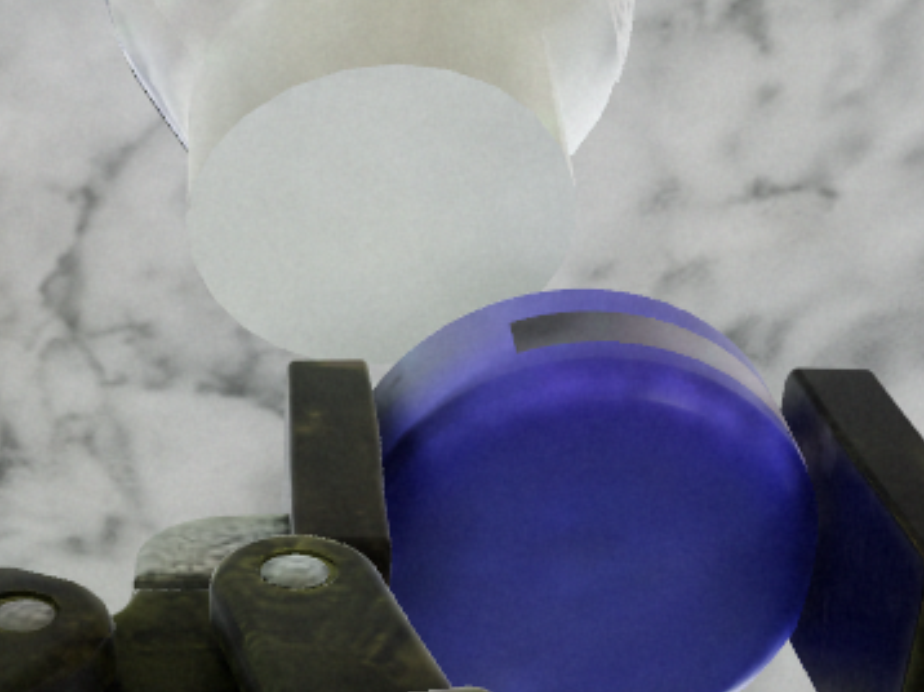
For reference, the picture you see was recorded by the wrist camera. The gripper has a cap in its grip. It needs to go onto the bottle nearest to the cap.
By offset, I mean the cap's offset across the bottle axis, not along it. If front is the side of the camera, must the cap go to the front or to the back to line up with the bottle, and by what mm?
To the front, 16 mm.

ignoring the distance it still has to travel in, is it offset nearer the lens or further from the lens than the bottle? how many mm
further from the lens, 16 mm

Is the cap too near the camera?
No

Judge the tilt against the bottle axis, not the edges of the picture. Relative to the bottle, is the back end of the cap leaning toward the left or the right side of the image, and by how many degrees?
Toward the right side, 2 degrees

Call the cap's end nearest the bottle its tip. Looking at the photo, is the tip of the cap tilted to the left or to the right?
To the left.

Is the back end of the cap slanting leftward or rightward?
It slants rightward.

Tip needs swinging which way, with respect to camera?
Toward the camera.

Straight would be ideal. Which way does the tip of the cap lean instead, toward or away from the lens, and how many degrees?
Away from the lens, 16°

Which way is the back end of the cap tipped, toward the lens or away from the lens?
Toward the lens

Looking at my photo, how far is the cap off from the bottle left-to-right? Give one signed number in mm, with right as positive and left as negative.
+13 mm
